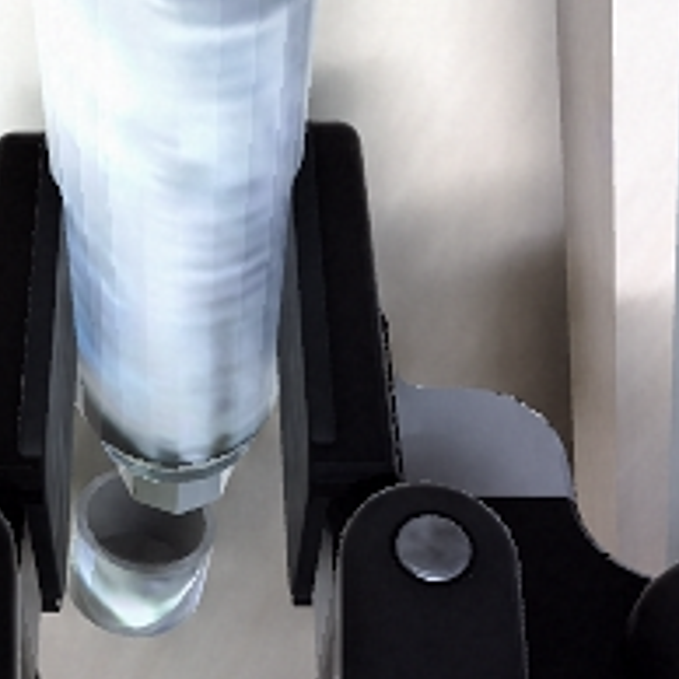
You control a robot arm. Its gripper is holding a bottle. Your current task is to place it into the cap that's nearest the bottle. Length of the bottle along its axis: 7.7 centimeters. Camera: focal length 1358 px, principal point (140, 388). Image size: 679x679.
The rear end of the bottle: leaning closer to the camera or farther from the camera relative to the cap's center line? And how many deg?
closer, 13 degrees
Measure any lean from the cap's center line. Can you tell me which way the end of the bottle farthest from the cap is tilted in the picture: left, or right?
Left
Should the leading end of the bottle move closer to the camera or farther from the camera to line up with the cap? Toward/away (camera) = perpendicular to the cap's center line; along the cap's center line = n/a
farther
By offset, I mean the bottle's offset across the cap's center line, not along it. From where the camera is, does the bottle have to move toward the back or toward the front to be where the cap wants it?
back
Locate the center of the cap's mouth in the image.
(146, 518)
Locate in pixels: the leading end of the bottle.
(175, 463)
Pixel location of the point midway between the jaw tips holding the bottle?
(176, 201)
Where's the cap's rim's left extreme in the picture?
(86, 506)
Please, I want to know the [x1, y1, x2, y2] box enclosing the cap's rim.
[86, 474, 206, 565]
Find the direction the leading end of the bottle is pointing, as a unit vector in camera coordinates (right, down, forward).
[0.02, 0.59, 0.81]
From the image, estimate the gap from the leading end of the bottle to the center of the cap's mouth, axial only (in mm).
13.4 mm
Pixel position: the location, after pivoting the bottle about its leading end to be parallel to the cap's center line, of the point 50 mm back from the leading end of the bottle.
(258, 79)
